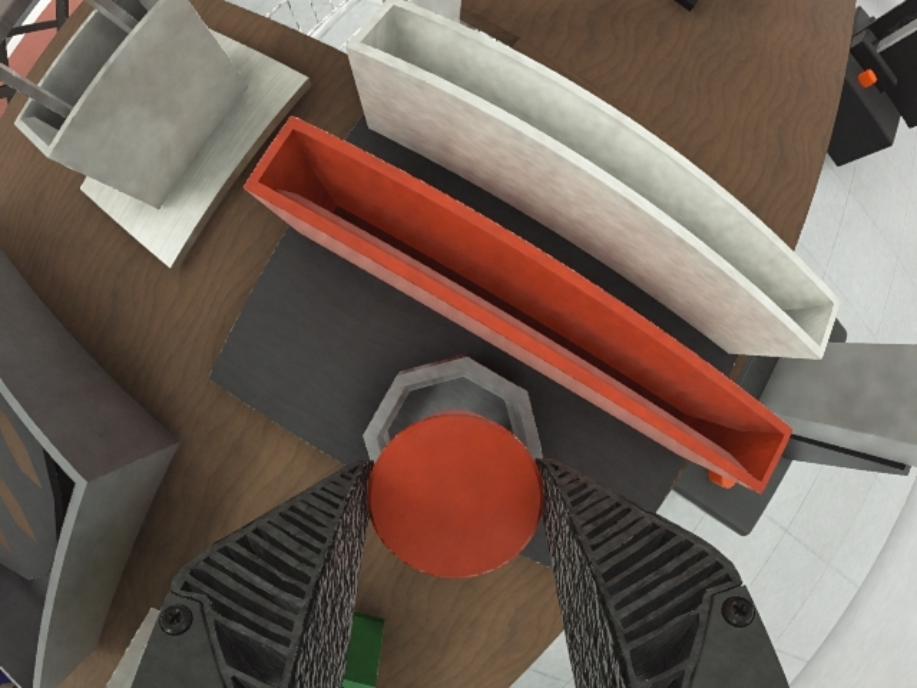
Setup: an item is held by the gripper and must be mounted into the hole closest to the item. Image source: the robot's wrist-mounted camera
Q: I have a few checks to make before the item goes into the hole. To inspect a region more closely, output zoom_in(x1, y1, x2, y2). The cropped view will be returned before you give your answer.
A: zoom_in(320, 330, 570, 580)
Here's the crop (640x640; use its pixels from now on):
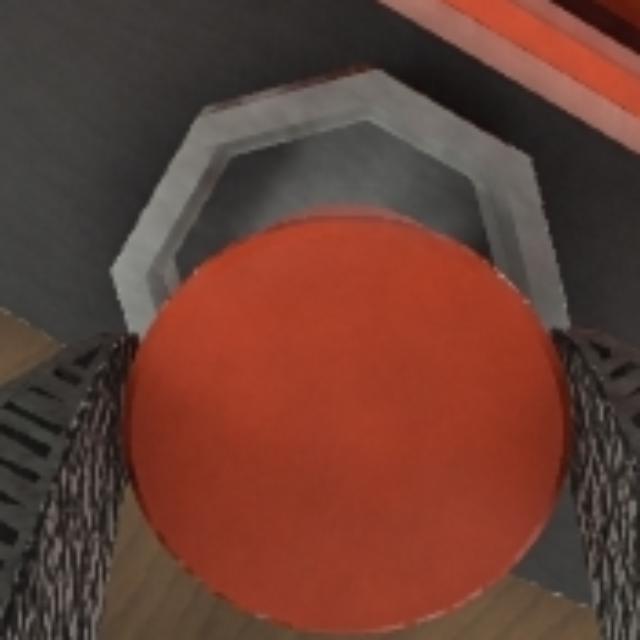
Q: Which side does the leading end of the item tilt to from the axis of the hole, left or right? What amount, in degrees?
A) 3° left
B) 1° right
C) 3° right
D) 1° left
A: C
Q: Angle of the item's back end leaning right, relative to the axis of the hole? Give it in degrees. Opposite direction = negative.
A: -3
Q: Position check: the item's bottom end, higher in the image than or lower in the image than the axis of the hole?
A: lower
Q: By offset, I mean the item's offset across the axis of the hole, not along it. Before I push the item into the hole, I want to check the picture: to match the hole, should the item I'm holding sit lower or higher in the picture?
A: higher
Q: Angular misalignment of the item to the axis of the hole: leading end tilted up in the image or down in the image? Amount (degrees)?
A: 0°
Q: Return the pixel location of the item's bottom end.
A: (346, 338)
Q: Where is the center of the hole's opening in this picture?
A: (343, 300)
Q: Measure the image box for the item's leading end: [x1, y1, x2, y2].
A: [207, 202, 485, 466]
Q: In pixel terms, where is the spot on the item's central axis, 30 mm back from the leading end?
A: (346, 429)
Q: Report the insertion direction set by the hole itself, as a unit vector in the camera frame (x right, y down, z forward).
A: [-0.06, -0.02, 1.00]
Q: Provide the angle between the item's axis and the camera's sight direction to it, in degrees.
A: 16°
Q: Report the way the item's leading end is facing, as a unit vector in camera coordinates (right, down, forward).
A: [-0.01, -0.02, 1.00]
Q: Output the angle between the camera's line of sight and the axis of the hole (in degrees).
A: 15°
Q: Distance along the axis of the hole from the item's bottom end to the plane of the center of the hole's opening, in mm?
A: Unclear from nearly end-on: probably 1 to 16 mm. A look from the side would settle it.
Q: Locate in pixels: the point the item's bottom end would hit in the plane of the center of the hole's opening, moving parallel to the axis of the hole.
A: (341, 316)
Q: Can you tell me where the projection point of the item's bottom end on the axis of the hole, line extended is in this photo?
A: (347, 322)
